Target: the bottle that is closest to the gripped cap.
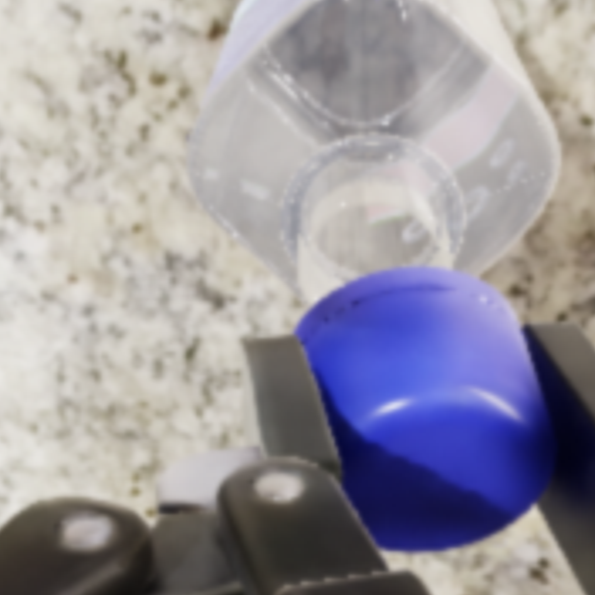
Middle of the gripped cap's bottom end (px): [401, 353]
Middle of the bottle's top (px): [373, 267]
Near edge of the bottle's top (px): [368, 194]
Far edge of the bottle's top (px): [378, 337]
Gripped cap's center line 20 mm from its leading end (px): [431, 472]
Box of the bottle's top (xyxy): [296, 195, 453, 337]
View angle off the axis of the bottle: 23.2°
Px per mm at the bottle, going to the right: 6.2
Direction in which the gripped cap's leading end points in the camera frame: [-0.03, -0.64, 0.77]
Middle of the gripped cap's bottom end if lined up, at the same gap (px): [379, 397]
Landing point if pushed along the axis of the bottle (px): [391, 230]
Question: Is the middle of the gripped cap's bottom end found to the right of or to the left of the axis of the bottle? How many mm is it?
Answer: Right, 3.2 mm
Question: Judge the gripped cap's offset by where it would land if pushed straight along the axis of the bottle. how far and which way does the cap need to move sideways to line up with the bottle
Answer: 3.2 mm left
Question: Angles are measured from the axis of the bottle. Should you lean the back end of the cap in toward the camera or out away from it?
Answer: toward
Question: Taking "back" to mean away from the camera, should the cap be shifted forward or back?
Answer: back
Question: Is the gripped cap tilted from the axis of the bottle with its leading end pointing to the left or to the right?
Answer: Left
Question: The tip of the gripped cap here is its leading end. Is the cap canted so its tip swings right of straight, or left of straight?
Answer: Left
